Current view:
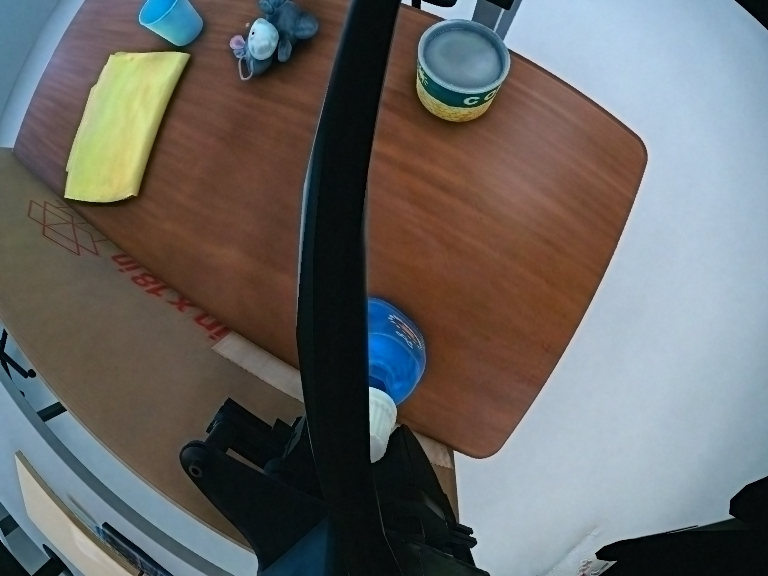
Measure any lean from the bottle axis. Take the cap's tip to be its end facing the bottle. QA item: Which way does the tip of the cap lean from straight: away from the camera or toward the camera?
The tip leans 15° toward the camera.
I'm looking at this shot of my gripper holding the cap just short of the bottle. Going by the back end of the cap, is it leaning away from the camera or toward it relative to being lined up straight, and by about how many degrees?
Away from the camera, 15°
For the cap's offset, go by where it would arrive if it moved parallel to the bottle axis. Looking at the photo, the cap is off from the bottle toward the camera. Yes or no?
Yes
